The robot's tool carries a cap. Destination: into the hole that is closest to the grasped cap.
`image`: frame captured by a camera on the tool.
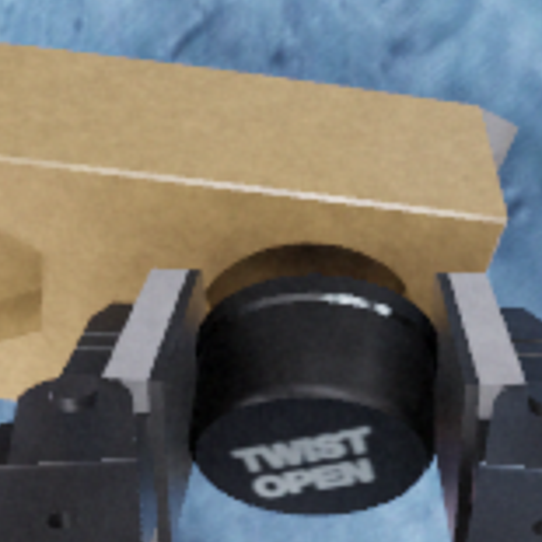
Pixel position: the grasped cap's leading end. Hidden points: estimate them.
x=317, y=353

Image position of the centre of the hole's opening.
x=306, y=323

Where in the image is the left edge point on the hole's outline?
x=197, y=328

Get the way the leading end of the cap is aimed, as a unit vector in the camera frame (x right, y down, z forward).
[0.03, -0.74, 0.67]

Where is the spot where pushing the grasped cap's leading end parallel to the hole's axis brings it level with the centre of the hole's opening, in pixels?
x=313, y=258

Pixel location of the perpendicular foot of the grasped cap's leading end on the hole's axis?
x=310, y=417

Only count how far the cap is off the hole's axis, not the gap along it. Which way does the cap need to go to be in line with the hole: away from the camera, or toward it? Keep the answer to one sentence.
It needs to go away from the camera.

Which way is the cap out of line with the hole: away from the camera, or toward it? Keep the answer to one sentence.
It is out of line toward the camera.

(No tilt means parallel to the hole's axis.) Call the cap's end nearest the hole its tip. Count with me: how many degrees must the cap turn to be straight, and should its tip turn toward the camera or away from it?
6 degrees, away from the camera.

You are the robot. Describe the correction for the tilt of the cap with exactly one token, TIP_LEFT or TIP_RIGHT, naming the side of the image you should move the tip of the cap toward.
TIP_LEFT

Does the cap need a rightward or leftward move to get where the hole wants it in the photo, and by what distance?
Leftward, 1.5 mm

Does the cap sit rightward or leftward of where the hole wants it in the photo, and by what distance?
Rightward, 1.5 mm
